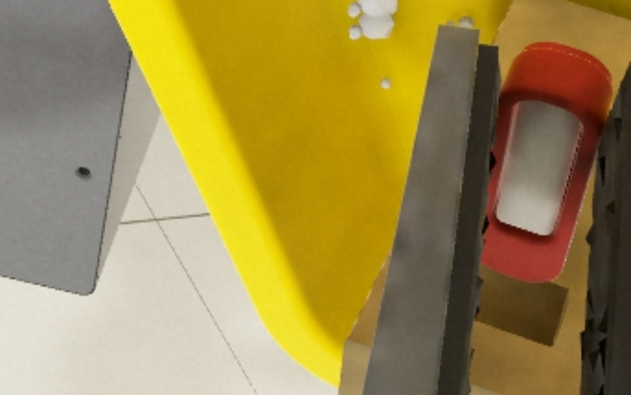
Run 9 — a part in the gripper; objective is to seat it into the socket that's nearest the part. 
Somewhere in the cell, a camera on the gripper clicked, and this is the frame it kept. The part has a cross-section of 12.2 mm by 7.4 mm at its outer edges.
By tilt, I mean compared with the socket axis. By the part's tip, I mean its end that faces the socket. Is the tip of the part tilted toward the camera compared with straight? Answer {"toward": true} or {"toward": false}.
{"toward": false}

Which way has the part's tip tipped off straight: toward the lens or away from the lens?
Away from the lens, by 9°.

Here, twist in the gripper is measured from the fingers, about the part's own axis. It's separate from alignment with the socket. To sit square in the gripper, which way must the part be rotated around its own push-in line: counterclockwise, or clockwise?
It must be rotated counterclockwise, by 12 degrees.

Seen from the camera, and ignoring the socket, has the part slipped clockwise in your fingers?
Yes

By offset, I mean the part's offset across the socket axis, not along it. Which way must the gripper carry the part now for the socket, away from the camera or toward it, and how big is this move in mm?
Away from the camera, 1.8 mm.

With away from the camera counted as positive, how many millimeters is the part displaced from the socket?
-1.8 mm
